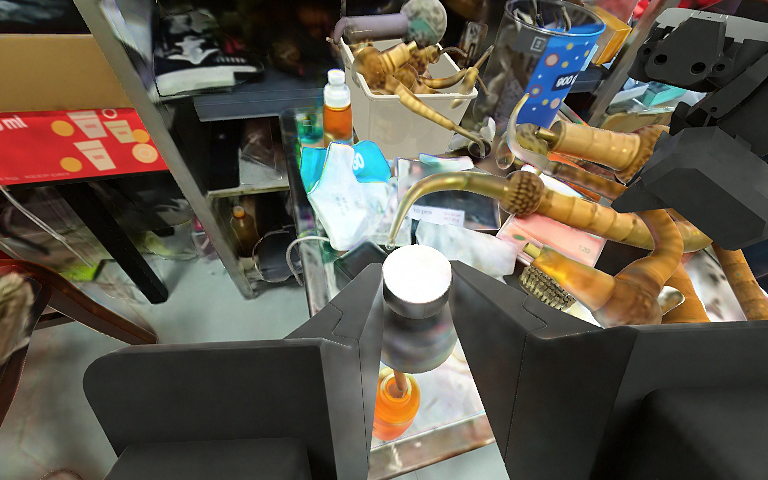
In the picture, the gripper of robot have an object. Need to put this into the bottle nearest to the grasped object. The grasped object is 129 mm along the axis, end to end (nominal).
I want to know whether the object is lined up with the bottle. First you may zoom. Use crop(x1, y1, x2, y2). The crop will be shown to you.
crop(340, 350, 440, 450)
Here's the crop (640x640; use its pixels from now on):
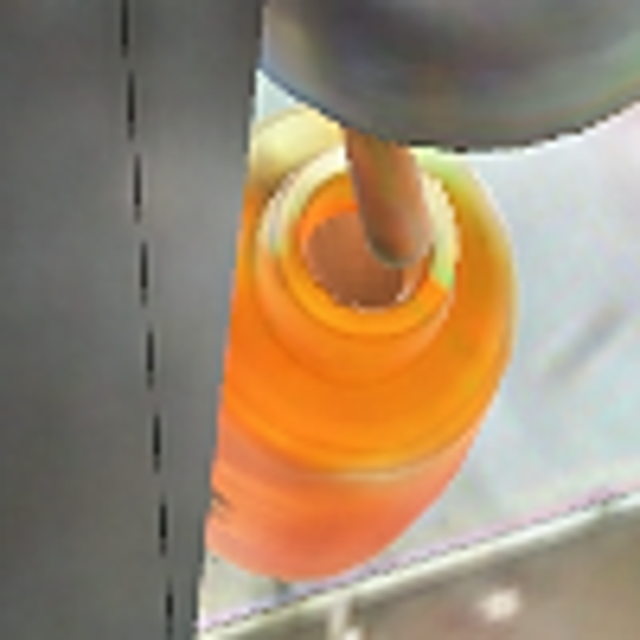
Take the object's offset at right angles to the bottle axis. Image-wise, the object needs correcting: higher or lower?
Higher
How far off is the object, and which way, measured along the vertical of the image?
7 mm toward the bottom
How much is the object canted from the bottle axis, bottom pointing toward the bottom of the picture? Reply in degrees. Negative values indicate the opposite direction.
2.2
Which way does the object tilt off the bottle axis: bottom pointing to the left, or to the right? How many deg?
right, 5.7°
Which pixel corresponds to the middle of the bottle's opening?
(366,236)
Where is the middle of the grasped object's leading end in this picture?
(397,233)
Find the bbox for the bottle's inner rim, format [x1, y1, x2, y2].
[301, 168, 432, 308]
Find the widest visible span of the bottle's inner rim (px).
142 px
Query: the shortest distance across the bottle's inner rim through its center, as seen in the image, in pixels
128 px
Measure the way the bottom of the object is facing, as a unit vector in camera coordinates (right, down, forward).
[0.02, 0.63, 0.77]
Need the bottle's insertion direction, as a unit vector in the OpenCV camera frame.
[-0.08, 0.60, 0.79]
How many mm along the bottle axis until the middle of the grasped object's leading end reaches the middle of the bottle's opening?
Can't tell exactly when looking along the axis: probably 23 to 50 mm. A look from the side would settle it.
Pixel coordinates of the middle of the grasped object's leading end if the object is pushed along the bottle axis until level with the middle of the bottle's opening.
(361,303)
